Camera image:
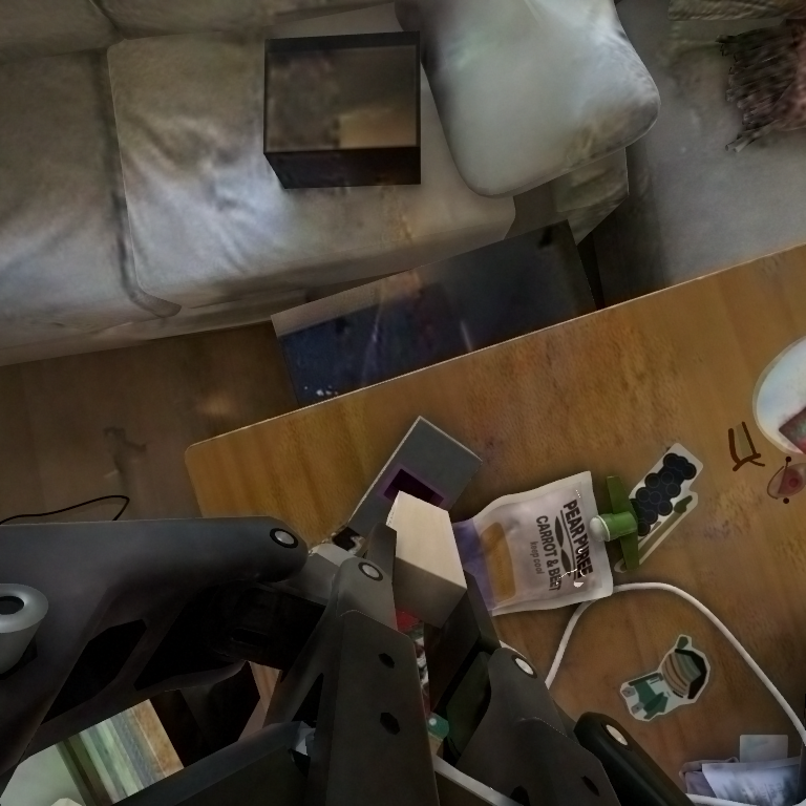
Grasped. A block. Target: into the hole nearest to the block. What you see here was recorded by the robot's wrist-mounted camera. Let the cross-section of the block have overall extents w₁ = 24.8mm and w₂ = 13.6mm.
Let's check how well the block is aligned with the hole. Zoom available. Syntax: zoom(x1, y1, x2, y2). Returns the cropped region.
zoom(310, 420, 490, 600)
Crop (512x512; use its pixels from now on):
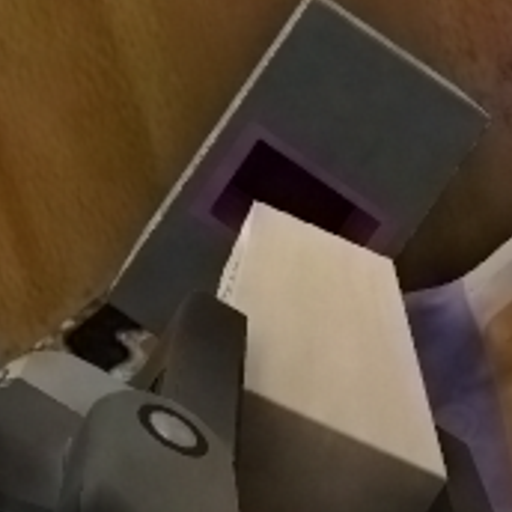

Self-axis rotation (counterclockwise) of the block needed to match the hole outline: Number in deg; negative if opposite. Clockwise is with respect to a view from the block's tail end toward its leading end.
-11

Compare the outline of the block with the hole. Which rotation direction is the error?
Counterclockwise

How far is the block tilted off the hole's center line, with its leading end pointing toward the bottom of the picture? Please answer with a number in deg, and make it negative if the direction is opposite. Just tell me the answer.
0

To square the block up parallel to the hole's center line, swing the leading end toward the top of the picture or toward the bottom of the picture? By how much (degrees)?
0 degrees

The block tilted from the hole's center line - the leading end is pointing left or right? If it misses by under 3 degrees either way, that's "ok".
ok

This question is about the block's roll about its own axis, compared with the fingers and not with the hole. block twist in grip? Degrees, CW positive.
-8°

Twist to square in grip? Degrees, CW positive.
+8°
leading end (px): (307,267)
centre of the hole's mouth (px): (294,217)
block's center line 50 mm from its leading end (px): (305,389)
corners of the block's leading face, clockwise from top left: (254,199), (393,260), (360,336), (222,274)
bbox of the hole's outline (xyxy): [207, 137, 381, 297]
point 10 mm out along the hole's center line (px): (293,230)

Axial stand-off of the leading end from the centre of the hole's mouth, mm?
Hard to tell from nearly end-on: roughly 30 to 53 mm. A look from the side would settle it.
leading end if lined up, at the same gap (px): (292,268)
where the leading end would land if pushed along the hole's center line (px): (306,216)
